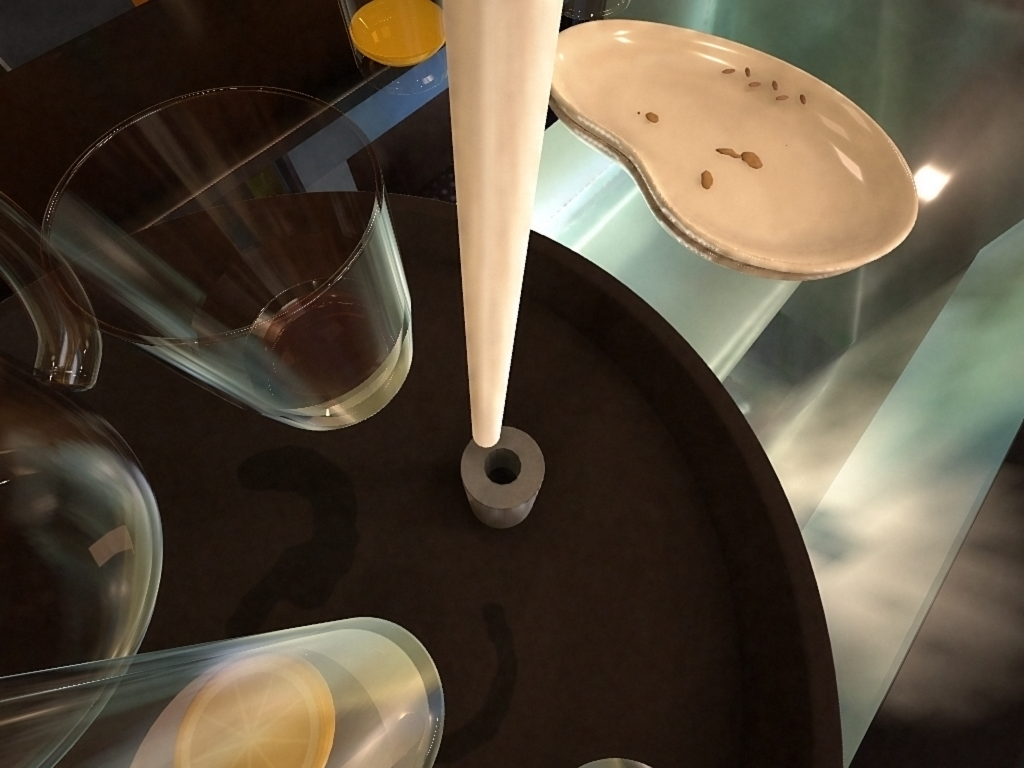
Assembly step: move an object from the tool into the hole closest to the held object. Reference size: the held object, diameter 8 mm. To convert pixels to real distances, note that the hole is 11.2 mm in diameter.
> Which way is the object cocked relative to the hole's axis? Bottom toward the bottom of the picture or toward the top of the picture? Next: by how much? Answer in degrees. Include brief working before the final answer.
Bottom at (486, 434)
50 mm back along its center line: (488, 370)
If it were straight, that would be at (480, 359)
The difference has a component of 10.8 px toward the bottom of the picture
At about 4.64 px/mm, that's 10.8 / 4.64 = 2.3 mm
Its rear end leans asin(2.3 / 50) = 3° that way, so its bottom points toward the top of the picture
Final answer: up, 3 degrees
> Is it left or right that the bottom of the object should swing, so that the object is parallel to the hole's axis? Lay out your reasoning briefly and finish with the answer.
Bottom at (486, 434)
50 mm back along its center line: (488, 370)
If it were straight, that would be at (480, 359)
The difference has a component of 8.4 px right
At about 5.13 px/mm, that's 8.4 / 5.13 = 1.6 mm
Its rear end leans asin(1.6 / 50) = 2° that way, so its bottom points left
Final answer: right
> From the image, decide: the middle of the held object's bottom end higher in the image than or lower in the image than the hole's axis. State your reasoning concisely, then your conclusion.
Bottom at (486, 434), hole at (502, 466)
Gap along the axis ≈ 6.9 mm
Pushed straight in, it lands at (486, 440)
Its miss has a component of 25.3 px toward the top of the picture
Scale that way ≈ 3.25 px/mm
Offset = 25.3 / 3.25 = 7.8 mm
Final answer: higher
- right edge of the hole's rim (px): (521, 466)
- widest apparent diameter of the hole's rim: 38 px
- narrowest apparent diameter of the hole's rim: 36 px
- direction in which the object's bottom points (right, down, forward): [-0.06, 0.34, 0.94]
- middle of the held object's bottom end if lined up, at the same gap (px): (502, 460)
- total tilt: 3 degrees
